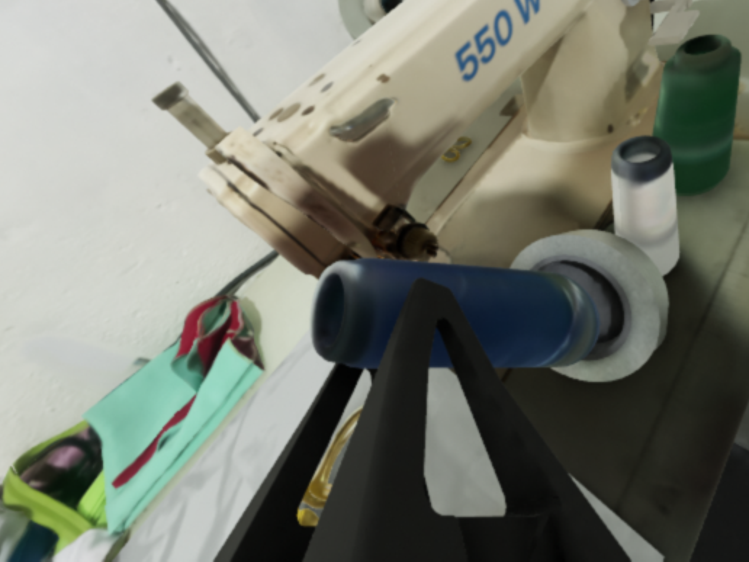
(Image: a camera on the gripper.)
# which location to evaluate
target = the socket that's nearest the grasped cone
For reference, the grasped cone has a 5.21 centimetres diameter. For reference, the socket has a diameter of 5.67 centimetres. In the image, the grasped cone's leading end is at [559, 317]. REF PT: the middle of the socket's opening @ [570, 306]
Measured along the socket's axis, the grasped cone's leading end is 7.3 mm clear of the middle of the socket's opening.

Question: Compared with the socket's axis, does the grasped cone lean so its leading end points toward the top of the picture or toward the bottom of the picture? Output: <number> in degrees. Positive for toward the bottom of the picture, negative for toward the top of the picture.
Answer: +14
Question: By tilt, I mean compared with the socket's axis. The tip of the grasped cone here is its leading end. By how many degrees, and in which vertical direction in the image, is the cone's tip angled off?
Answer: 14° down
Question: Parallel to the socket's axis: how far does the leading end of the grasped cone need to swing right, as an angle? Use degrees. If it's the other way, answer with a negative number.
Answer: -10
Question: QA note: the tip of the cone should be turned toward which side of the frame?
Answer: Left
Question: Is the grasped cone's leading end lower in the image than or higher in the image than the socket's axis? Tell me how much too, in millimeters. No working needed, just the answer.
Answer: lower, 5.7 mm
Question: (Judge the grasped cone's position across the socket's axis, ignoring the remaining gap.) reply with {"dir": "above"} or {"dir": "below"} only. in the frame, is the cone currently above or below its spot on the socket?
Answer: {"dir": "below"}
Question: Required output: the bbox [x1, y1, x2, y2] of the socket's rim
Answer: [525, 260, 624, 354]
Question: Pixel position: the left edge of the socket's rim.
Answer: [525, 297]
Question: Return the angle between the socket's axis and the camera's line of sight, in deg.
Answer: 24°
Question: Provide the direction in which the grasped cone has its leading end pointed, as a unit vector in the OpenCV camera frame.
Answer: [0.77, 0.21, 0.60]
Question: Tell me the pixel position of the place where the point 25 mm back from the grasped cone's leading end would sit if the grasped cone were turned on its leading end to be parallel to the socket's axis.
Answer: [543, 330]
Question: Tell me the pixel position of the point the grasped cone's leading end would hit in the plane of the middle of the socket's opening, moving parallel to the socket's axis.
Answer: [563, 314]
